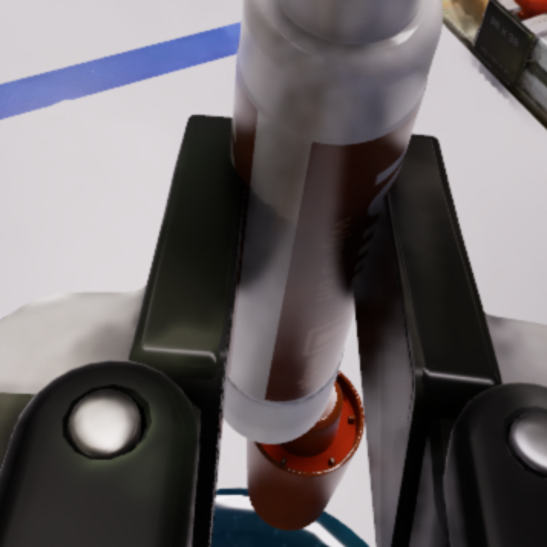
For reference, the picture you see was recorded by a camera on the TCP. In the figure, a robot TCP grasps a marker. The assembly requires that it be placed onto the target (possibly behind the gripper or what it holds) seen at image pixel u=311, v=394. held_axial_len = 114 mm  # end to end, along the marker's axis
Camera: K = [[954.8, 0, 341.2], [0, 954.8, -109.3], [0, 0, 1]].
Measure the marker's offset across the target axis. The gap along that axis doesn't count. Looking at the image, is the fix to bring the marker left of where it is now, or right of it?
The fix is to bring it right.
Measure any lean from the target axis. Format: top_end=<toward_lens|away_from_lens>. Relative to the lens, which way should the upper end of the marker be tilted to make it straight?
top_end=away_from_lens
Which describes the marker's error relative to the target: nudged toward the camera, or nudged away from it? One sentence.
It's nudged toward the camera.
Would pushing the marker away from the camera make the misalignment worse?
No
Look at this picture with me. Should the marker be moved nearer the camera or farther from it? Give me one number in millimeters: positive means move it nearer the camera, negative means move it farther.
-3.5 mm
